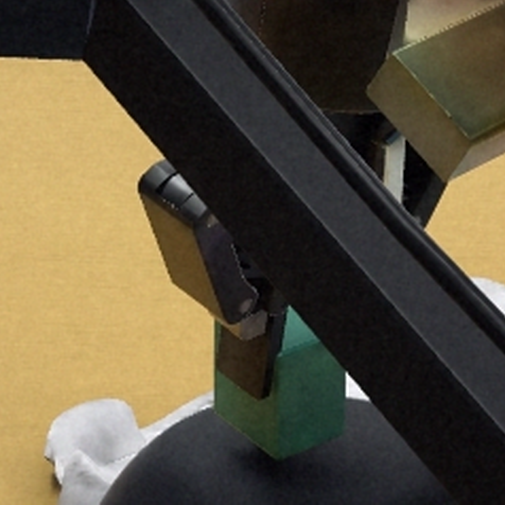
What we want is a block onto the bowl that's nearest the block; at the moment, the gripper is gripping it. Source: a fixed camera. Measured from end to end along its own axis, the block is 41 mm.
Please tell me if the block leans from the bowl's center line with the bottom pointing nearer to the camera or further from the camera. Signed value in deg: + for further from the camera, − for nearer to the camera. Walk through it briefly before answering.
If it were straight, the block would be seen about 67° from end-on
It's seen about 57° from end-on
Its back end leans 67 - 57 = 10° nearer to the camera, so its bottom points further from the camera
Answer: 10
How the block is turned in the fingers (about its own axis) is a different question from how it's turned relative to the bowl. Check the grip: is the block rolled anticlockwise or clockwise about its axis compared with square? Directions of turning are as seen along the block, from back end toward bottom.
clockwise
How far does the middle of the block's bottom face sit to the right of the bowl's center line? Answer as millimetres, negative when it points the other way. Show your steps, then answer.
Bottom at (278, 424), bowl at (312, 444)
Gap along the axis ≈ 12.7 mm
Pushed straight on, it lands at (277, 459)
Its miss has a component of 34.8 px to the left
Scale that way ≈ 2.97 px/mm
Offset = 34.8 / 2.97 = 11.7 mm
Answer: -11.7
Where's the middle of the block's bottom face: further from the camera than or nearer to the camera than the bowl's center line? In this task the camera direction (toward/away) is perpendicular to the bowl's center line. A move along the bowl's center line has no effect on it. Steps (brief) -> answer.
Bottom at (278, 424), bowl at (312, 444)
Gap along the axis ≈ 12.7 mm
Pushed straight on, it lands at (277, 459)
Its miss has a component of 16.9 px nearer to the camera
Scale that way ≈ 1.18 px/mm
Offset = 16.9 / 1.18 = 14.3 mm
Answer: nearer
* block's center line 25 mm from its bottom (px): (279, 360)
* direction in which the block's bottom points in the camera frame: [-0.01, 0.89, 0.46]
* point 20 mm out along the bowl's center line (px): (314, 389)
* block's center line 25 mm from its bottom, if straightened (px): (280, 354)
